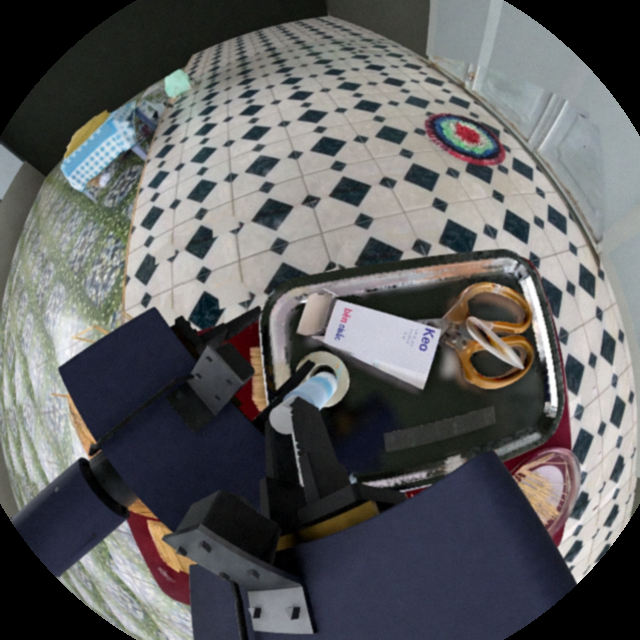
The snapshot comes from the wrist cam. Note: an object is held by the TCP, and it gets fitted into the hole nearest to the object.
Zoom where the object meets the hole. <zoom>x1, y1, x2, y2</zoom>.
<zoom>270, 330, 370, 430</zoom>
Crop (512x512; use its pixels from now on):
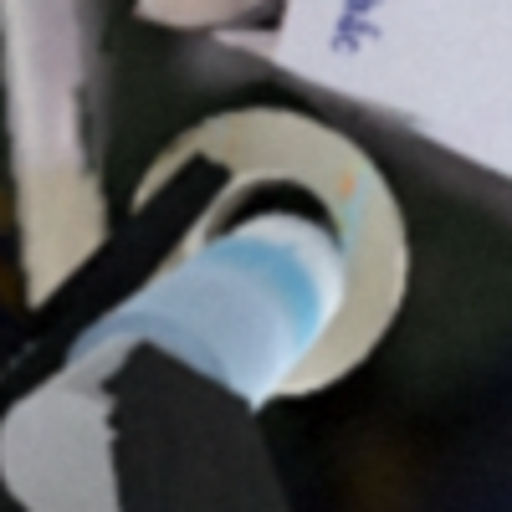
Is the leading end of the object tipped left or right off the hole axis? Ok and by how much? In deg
right, 8 deg
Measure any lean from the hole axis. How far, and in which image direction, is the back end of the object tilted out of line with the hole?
8° to the left
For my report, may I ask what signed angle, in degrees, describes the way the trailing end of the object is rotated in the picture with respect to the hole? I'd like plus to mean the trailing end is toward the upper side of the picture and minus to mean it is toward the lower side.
-13°
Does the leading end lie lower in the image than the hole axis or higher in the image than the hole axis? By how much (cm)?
lower, 0.4 cm
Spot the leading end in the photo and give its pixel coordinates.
(281, 275)
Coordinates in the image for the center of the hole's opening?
(262, 252)
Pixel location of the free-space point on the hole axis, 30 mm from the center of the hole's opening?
(236, 252)
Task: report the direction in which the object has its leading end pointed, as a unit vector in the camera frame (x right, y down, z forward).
[0.27, 0.00, 0.96]
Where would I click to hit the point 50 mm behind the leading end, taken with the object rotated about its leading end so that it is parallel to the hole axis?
(235, 282)
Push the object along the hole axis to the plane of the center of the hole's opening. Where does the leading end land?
(285, 275)
